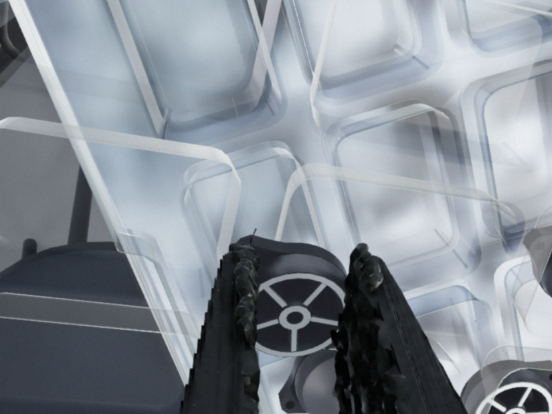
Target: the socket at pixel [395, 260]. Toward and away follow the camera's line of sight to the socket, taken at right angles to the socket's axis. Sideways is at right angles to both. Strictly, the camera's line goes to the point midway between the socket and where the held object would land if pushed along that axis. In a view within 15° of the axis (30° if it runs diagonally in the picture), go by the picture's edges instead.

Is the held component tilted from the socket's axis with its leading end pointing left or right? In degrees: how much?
5° right
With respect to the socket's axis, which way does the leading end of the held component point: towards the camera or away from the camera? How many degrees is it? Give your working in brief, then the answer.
Leading end at (290, 289)
10 mm back along its center line: (297, 333)
If it were straight, that would be at (299, 325)
The difference has a component of 7.4 px away from the camera
At about 5.5 px/mm, that's 7.4 / 5.5 = 1.3 mm
Its rear end leans asin(1.3 / 10) = 7° that way, so its leading end points towards the camera
Answer: 7° towards
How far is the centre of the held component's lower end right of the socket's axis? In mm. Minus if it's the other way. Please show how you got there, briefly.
Leading end at (290, 289), socket at (395, 260)
Gap along the axis ≈ 5.9 mm
Pushed straight in, it lands at (285, 270)
Its miss has a component of 105.9 px left
Scale that way ≈ 5.79 px/mm
Offset = 105.9 / 5.79 = 18.3 mm
Answer: -18.3
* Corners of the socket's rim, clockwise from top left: (295, 173), (528, 208), (481, 334), (262, 312)
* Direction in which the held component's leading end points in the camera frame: [-0.11, -0.51, 0.85]
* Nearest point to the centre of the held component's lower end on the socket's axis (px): (405, 277)
